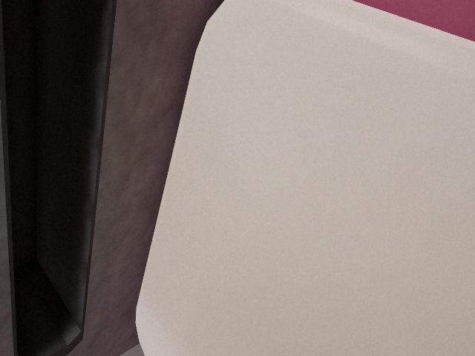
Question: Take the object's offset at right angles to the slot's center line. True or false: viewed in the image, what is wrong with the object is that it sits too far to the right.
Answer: True

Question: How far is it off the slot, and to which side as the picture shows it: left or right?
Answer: 18.4 mm to the right

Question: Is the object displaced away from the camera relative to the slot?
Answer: Yes

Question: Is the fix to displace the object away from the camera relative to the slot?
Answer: No
